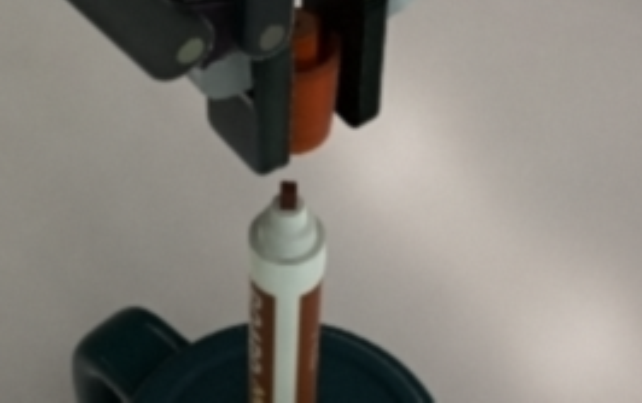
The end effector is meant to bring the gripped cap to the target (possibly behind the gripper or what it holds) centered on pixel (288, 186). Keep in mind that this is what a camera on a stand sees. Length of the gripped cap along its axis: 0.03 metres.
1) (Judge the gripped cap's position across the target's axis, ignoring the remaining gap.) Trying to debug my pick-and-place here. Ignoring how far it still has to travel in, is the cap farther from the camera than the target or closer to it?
Farther
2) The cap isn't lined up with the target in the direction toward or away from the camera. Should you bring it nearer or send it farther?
Nearer
